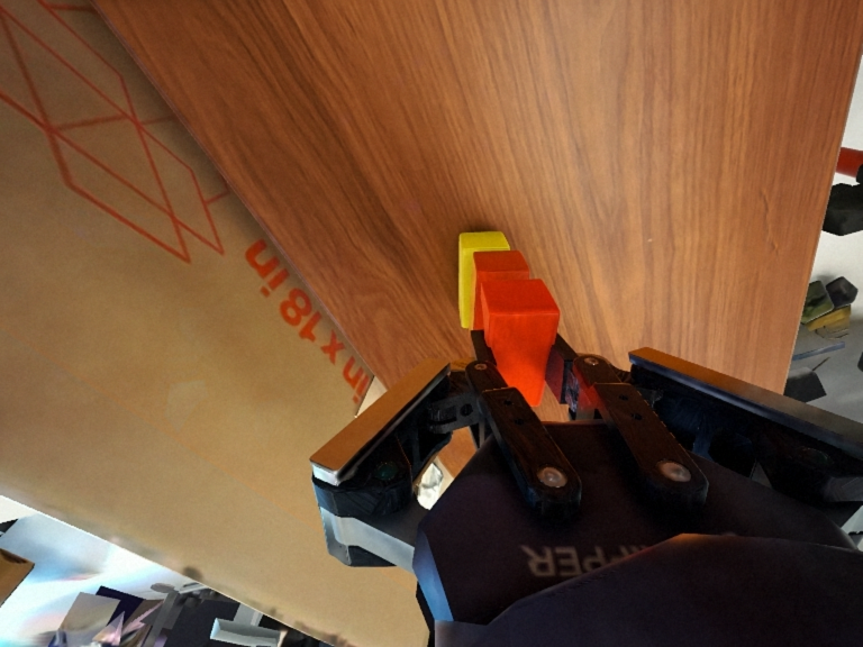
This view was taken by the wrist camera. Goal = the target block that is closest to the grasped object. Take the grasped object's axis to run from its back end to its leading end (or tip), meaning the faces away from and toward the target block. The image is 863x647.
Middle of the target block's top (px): (498, 317)
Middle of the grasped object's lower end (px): (506, 328)
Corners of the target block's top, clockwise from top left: (475, 270), (531, 269), (517, 356), (471, 357)
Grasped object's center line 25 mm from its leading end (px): (515, 360)
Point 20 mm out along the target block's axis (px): (504, 338)
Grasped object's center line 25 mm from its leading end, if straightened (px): (515, 359)
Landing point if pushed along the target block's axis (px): (501, 311)
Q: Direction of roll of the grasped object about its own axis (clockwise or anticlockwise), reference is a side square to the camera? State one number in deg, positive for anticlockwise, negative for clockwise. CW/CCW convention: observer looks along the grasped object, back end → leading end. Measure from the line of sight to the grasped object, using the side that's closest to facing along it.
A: -17
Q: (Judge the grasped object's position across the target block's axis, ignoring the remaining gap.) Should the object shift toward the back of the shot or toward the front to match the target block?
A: Toward the back
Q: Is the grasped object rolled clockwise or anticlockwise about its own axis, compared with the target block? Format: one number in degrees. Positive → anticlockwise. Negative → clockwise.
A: +1
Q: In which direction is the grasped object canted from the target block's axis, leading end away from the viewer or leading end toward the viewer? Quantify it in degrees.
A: Toward, 1°
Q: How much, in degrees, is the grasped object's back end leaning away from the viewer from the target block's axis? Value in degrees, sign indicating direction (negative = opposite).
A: +1
